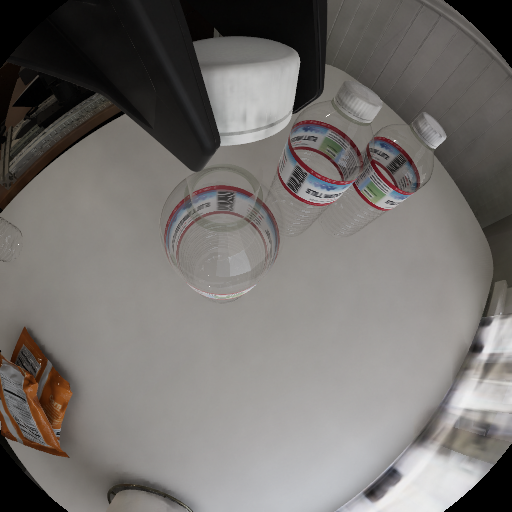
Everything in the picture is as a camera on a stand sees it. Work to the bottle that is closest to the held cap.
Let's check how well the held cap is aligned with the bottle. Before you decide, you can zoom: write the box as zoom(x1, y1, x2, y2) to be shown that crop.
zoom(80, 30, 340, 290)
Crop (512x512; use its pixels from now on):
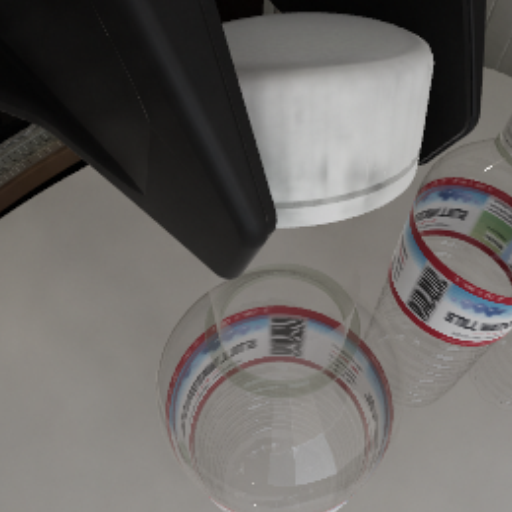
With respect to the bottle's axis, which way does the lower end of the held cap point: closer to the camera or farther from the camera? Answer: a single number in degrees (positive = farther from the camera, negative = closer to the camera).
-6
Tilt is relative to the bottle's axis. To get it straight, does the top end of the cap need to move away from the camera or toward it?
Toward
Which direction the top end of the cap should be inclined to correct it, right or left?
It should be inclined to the right.
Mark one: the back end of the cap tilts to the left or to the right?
left
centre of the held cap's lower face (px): (292, 152)
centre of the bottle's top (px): (282, 322)
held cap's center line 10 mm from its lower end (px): (288, 76)
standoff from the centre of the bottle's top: 38 mm
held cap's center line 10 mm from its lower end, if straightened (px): (299, 79)
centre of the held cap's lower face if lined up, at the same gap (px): (290, 153)
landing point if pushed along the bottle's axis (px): (284, 321)
